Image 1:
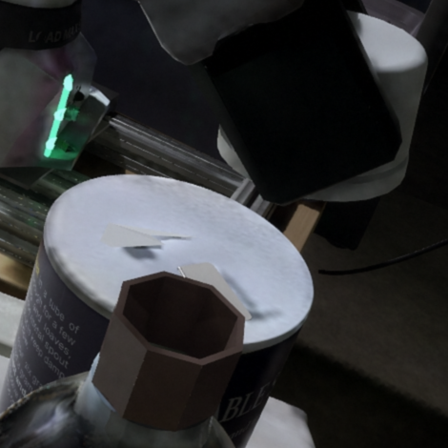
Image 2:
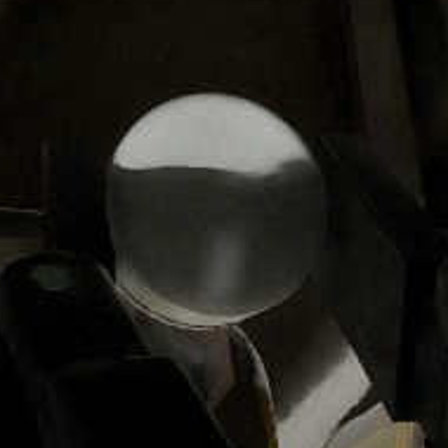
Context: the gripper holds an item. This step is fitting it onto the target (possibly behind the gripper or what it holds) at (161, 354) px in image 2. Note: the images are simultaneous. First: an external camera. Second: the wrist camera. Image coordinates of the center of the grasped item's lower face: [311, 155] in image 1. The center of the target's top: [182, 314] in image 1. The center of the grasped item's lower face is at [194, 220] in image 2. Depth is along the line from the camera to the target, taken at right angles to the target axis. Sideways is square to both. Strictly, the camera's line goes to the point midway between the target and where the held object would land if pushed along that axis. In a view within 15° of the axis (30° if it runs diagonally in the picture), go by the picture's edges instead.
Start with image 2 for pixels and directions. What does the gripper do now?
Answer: Tilt the item's top 5.9° left and 10.1° away from the camera, pivoting on its bottom. Move the item 4.8 mm right and 9.1 mm toward the camera. Then push it straight on.
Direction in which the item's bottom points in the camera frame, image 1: [-0.15, 0.84, 0.51]
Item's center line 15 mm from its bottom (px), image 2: [213, 206]
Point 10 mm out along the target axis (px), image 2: [169, 340]
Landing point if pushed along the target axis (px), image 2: [159, 294]
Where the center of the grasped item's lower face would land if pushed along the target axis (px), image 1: [235, 333]
